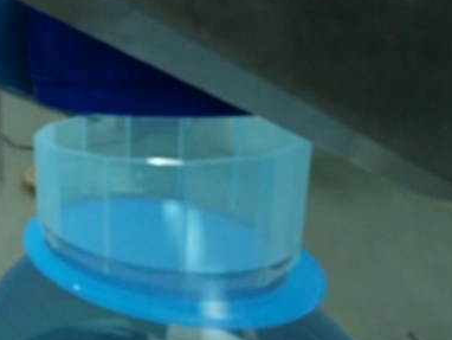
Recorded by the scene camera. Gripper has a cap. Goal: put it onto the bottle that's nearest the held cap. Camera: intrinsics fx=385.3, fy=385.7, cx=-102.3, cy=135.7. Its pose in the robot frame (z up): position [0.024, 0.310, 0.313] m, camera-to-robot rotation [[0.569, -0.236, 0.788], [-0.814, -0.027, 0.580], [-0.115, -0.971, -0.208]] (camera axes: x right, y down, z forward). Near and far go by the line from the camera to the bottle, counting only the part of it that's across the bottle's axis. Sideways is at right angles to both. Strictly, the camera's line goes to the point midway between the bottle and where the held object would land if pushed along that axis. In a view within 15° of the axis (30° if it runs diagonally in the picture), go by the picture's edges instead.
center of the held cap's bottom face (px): (174, 95)
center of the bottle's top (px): (150, 131)
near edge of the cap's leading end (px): (178, 119)
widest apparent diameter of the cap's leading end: 354 px
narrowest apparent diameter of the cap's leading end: 39 px
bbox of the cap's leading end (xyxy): [33, 80, 387, 119]
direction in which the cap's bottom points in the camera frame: [0.09, 0.98, 0.20]
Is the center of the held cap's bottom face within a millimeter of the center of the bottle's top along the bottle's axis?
no
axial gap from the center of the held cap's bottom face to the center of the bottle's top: 6 mm
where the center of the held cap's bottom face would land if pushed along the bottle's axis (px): (172, 133)
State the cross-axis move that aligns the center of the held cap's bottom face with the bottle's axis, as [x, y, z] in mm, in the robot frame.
[1.4, 3.0, 0.0]
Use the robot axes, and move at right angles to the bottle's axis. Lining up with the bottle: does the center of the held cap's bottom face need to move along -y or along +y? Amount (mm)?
3 mm +y
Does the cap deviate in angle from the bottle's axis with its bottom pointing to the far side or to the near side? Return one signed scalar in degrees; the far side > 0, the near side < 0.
-1
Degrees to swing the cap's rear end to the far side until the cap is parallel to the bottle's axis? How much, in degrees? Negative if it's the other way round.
-1
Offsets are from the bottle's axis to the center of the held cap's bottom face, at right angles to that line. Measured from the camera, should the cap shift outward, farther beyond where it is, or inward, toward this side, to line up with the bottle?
Outward
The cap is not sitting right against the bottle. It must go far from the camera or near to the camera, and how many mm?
Far from the camera, by 1 mm.
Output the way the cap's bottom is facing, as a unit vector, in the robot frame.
[-0.02, 0.01, -1.00]
